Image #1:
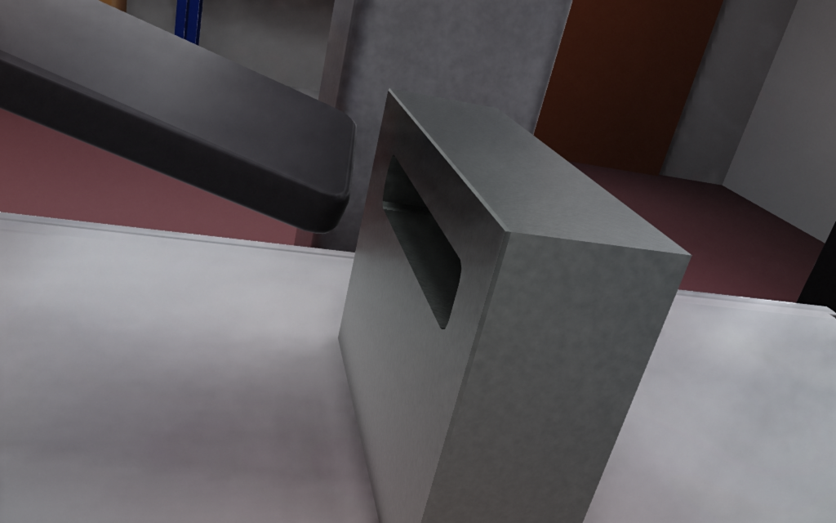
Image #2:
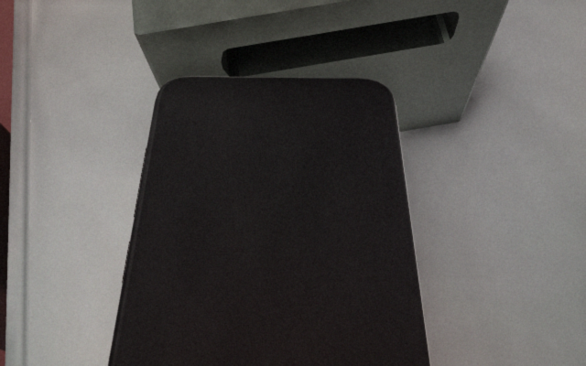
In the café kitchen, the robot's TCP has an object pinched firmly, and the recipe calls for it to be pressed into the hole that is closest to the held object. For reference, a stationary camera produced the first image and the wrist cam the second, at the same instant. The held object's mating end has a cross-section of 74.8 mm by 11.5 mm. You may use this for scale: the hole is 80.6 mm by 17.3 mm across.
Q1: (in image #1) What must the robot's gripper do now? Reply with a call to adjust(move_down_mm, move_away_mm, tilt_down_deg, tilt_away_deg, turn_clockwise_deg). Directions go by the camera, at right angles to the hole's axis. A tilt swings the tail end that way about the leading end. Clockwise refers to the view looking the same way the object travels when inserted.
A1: adjust(12.6, -20.9, 15, -3, -5)
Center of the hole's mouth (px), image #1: [413, 227]
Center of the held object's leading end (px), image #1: [349, 172]
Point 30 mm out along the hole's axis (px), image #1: [298, 213]
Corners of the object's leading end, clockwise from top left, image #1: [360, 122], [353, 201], [336, 237], [347, 150]
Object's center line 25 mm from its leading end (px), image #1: [265, 136]
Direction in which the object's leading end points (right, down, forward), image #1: [0.90, 0.37, 0.24]
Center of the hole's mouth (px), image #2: [339, 46]
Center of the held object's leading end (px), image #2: [275, 86]
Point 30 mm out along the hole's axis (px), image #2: [357, 122]
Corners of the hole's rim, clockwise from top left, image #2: [217, 50], [461, 10], [451, 42], [225, 79]
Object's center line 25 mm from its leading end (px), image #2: [274, 146]
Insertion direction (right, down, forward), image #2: [-0.16, -0.90, 0.40]
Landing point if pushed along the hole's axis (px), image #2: [268, 48]
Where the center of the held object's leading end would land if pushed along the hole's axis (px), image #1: [399, 179]
